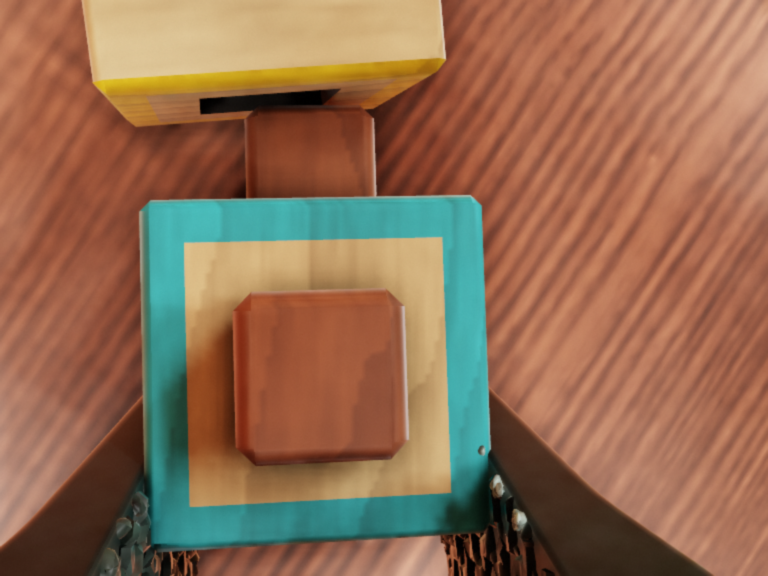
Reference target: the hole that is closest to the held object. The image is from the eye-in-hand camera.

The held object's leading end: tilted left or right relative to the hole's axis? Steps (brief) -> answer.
Leading end at [308, 118]
30 mm back along its center line: [316, 389]
If it were straight, that would be at [336, 381]
The difference has a component of 21.4 px left
At about 8.91 px/mm, that's 21.4 / 8.91 = 2.4 mm
Its tail end leans asin(2.4 / 30) = 5° that way, so its leading end points right
Final answer: right

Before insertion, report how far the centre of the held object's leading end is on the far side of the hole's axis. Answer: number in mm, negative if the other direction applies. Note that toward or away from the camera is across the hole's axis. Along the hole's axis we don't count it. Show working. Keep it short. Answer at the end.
Leading end at [308, 118], hole at [266, 102]
Gap along the axis ≈ 1.7 mm
Pushed straight in, it lands at [307, 102]
Its miss has a component of 3.0 px farther from the camera
Scale that way ≈ 1.07 px/mm
Offset = 3.0 / 1.07 = 2.8 mm
Final answer: 2.8

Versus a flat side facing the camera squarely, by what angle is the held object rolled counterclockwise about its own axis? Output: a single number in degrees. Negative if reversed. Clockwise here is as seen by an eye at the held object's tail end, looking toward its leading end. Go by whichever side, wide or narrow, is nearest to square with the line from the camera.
-1

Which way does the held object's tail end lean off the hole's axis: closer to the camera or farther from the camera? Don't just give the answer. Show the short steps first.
If it were straight, the held object would be seen about 85° from end-on
It's seen about 76° from end-on
Its tail end leans 85 - 76 = 9° closer to the camera, so its leading end points farther from the camera
Final answer: closer

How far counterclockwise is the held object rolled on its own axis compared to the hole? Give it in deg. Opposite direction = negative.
6

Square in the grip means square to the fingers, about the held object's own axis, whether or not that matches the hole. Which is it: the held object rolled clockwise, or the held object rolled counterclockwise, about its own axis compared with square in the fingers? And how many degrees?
clockwise, 1°
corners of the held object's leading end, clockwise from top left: [243, 101], [374, 101], [364, 131], [251, 132]
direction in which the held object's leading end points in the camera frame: [-0.03, -1.00, 0.04]
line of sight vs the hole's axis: 83°
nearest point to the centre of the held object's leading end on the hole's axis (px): [268, 119]
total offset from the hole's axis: 5.2 mm
